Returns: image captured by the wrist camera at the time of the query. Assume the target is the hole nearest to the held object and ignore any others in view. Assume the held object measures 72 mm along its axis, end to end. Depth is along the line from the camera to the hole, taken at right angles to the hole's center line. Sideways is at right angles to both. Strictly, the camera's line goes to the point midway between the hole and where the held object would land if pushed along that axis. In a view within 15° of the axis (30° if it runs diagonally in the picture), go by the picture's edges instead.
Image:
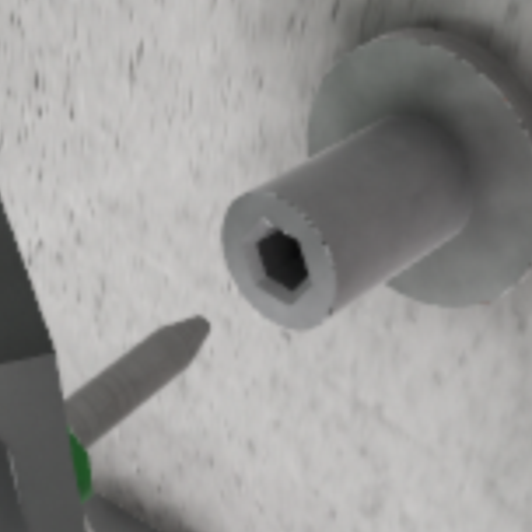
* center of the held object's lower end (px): (203, 323)
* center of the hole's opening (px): (275, 262)
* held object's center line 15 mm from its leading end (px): (134, 377)
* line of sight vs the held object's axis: 52 degrees
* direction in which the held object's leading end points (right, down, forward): [0.63, -0.46, 0.62]
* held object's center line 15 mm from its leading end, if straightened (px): (126, 370)
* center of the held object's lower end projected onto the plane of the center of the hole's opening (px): (253, 293)

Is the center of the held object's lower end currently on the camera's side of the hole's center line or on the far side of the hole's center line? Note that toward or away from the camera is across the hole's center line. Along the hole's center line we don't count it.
far side

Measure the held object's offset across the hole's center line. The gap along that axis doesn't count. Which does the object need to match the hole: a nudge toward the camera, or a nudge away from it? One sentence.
It needs a nudge toward the camera.

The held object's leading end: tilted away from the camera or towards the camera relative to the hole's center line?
away

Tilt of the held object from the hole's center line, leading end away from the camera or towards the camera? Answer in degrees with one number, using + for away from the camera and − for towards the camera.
3

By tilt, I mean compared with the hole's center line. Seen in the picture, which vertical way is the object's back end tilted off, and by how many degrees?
Down, 5°

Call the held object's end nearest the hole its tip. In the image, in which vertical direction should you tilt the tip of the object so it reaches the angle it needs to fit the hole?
Down
